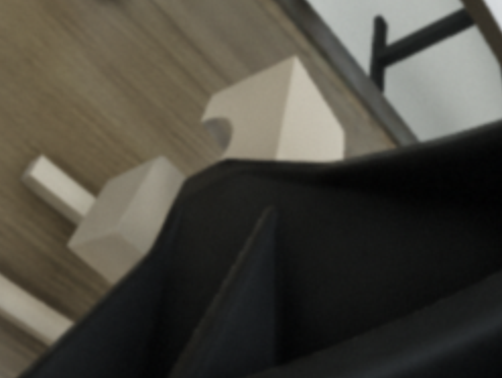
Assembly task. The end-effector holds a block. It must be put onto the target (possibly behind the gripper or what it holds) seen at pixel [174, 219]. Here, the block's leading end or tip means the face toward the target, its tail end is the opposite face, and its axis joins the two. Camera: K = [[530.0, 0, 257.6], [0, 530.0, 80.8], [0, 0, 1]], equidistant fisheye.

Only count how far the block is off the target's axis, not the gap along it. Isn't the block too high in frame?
Yes
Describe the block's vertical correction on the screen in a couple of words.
Move it down
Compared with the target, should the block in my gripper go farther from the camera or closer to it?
It should go farther from the camera.
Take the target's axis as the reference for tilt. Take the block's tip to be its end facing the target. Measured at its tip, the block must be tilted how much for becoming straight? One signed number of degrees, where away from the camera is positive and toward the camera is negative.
+12.4°
